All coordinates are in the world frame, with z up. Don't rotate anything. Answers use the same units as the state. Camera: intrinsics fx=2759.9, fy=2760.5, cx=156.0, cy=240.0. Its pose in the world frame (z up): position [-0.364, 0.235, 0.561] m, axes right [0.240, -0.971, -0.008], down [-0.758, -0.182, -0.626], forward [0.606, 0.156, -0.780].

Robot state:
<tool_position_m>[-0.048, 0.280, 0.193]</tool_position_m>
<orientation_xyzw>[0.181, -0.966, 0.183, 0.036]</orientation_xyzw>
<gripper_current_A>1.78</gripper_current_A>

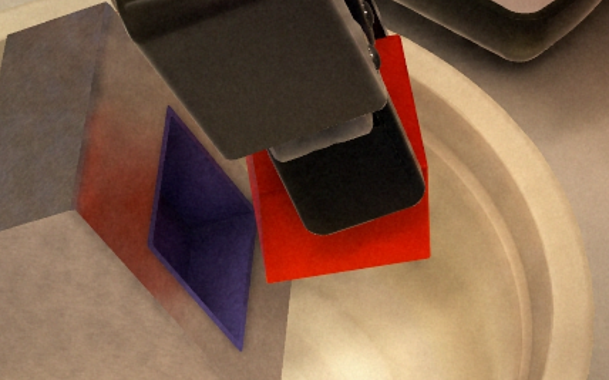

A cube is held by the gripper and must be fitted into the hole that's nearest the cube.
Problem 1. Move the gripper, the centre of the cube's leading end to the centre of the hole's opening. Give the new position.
[-0.052, 0.287, 0.180]

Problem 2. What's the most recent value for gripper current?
1.78 A

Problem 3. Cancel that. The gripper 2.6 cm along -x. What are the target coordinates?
[-0.074, 0.280, 0.193]
